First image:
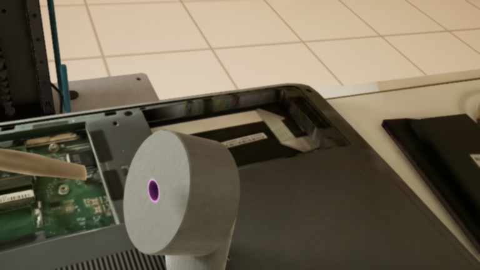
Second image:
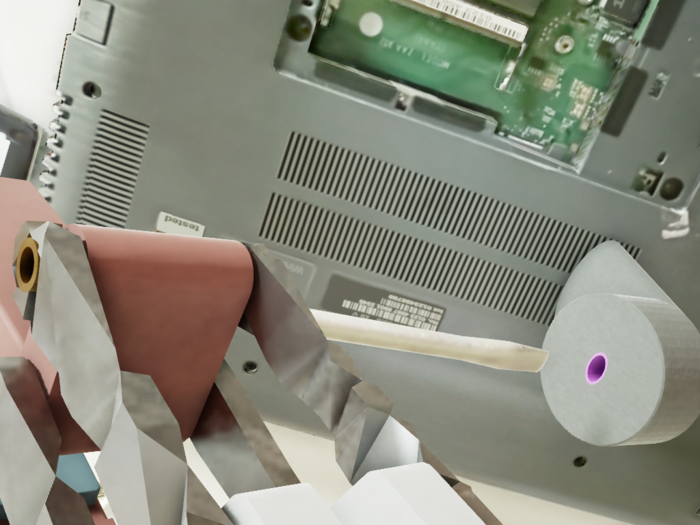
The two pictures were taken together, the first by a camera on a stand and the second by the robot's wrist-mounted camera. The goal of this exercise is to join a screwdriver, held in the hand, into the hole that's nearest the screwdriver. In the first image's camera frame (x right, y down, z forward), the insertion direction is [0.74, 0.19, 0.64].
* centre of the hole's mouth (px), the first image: [153, 190]
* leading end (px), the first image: [85, 172]
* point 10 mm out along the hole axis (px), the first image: [130, 187]
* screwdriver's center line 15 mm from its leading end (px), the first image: [41, 165]
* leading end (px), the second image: [542, 361]
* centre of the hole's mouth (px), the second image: [596, 368]
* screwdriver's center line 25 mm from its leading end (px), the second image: [481, 352]
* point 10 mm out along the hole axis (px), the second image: [575, 367]
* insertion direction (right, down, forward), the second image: [0.83, 0.09, 0.54]
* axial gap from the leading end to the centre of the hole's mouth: 0.0277 m
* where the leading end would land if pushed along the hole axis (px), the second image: [603, 363]
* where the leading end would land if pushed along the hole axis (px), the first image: [153, 182]
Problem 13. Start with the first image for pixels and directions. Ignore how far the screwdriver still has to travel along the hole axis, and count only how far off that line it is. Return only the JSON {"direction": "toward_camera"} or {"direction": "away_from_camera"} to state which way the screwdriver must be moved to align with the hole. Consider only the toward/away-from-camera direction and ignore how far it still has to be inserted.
{"direction": "toward_camera"}
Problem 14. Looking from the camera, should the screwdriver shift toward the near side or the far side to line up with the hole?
Near side
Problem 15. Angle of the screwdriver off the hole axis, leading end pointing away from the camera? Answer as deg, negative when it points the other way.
-5
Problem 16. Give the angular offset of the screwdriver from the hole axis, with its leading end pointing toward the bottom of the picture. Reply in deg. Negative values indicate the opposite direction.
+1
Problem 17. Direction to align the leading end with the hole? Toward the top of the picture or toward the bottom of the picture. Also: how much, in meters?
0.0031 m down
